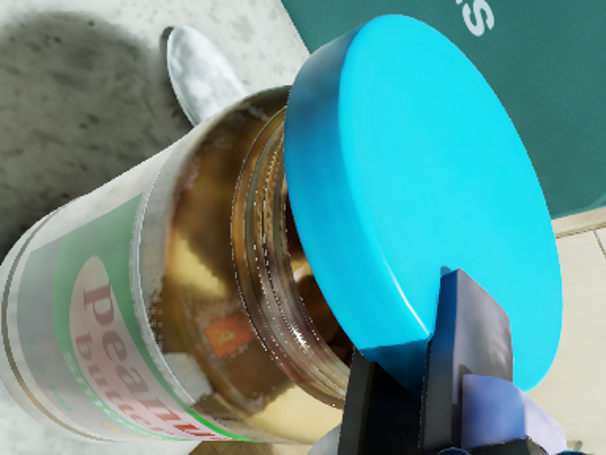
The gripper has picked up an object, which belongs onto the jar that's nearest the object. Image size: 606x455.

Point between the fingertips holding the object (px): [434, 313]
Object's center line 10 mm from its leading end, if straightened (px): [451, 208]
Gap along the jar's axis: 0.011 m
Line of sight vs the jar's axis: 47°
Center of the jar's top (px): [409, 235]

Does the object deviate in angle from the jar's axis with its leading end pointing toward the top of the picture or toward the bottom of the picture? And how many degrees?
5° down

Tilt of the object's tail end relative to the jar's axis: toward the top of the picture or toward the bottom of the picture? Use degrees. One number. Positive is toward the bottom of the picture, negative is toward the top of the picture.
-5

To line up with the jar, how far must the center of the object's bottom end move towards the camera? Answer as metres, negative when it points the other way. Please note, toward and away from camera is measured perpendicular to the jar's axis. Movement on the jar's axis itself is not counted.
-0.007

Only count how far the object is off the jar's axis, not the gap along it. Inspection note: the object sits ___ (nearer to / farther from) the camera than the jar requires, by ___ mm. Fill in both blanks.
Nearer to, 7 mm
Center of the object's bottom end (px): [421, 217]
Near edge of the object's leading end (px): [298, 244]

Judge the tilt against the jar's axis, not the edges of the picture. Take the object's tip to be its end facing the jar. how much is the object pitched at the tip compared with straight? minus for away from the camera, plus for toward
+11°

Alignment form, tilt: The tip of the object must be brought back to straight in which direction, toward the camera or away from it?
The tip must be brought back 11° away from the camera.
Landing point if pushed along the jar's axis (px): [389, 226]
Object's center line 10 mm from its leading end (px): [454, 204]
